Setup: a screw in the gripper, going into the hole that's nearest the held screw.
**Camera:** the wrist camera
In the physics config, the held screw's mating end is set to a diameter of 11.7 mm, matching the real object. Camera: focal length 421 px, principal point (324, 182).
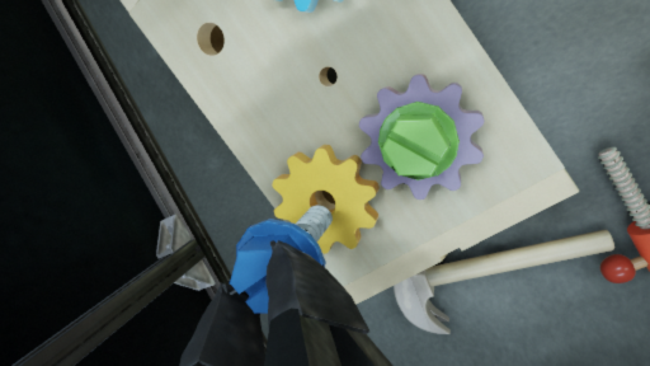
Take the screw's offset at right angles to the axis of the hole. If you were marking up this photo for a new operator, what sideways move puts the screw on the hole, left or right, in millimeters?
Left, 5 mm
